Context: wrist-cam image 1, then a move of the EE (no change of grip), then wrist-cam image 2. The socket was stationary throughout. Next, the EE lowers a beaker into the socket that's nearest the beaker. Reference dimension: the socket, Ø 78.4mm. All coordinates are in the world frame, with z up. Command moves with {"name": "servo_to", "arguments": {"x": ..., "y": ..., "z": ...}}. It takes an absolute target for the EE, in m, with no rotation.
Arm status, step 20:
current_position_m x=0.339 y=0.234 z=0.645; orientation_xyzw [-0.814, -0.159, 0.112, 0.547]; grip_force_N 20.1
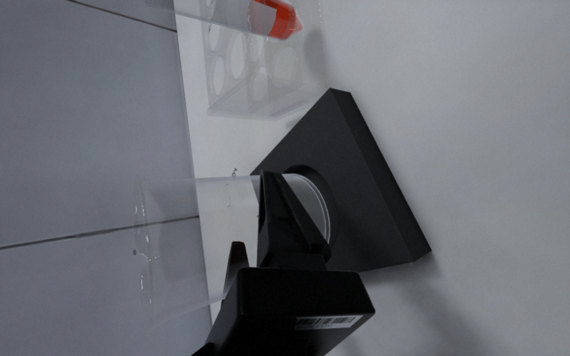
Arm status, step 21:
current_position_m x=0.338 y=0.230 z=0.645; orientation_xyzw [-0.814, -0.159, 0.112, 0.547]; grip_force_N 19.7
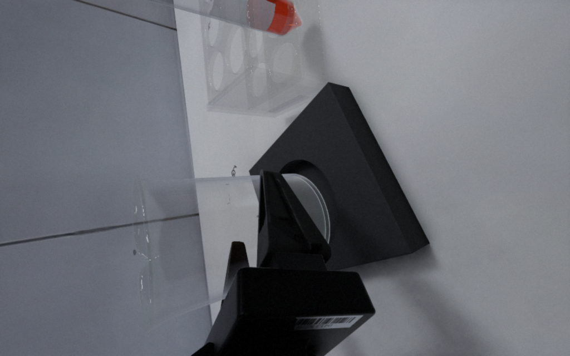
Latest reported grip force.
19.7 N
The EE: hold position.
{"name": "servo_to", "arguments": {"x": 0.338, "y": 0.230, "z": 0.645}}
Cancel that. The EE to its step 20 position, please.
{"name": "servo_to", "arguments": {"x": 0.339, "y": 0.234, "z": 0.645}}
